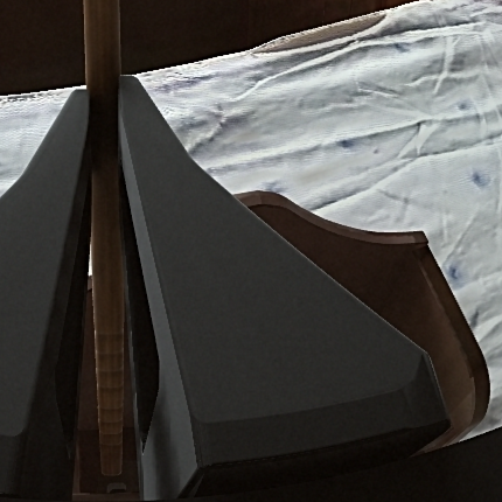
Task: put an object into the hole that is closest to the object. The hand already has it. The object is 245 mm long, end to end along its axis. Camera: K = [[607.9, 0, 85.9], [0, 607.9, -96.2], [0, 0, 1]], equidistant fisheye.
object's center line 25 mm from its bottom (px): (111, 441)
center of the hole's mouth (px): (116, 490)
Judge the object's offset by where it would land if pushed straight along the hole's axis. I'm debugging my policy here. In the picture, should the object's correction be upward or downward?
Upward
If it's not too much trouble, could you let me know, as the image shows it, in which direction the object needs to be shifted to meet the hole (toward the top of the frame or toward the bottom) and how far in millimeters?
Toward the top of the frame, 1.6 mm
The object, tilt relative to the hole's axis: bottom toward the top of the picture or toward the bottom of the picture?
down
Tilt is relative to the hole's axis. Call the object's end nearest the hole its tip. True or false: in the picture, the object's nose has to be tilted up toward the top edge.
True
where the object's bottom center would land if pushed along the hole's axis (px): (120, 494)
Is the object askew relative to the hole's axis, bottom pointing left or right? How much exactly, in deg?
4° left
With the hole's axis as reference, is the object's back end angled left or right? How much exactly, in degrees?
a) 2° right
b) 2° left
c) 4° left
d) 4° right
d
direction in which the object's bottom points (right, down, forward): [0.03, 0.97, 0.25]
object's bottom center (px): (111, 468)
